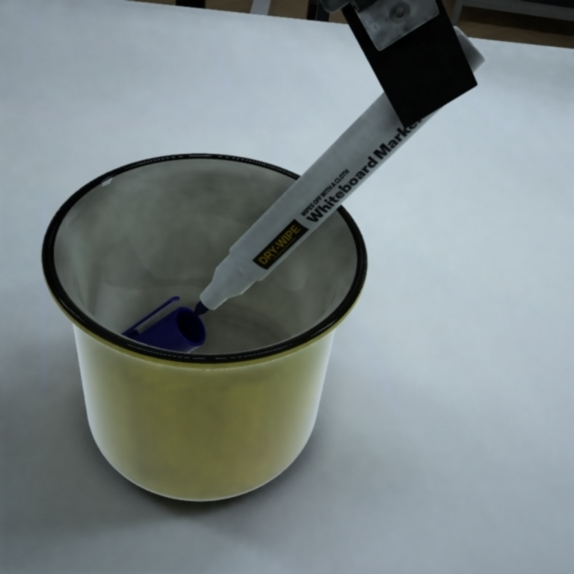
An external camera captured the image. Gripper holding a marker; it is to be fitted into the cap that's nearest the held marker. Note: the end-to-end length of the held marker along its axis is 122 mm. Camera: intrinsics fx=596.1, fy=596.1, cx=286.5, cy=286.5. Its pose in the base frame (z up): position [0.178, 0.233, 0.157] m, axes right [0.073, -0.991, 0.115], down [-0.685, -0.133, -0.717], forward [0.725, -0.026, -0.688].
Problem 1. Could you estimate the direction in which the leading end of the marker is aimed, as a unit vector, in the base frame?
[-0.16, 0.57, -0.81]

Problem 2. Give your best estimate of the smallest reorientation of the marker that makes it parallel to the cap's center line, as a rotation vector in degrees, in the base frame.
[8, -5, -5]

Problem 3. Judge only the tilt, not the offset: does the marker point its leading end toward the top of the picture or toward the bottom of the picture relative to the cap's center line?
Down

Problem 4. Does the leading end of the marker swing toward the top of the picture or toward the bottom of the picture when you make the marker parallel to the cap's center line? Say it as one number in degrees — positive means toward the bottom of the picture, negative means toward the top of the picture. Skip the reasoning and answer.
-10.4
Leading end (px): (195, 314)
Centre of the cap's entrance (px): (190, 326)
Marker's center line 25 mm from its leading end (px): (240, 269)
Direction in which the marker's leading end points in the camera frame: [-0.67, 0.61, 0.42]
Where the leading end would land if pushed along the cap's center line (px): (186, 320)
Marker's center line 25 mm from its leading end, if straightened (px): (247, 281)
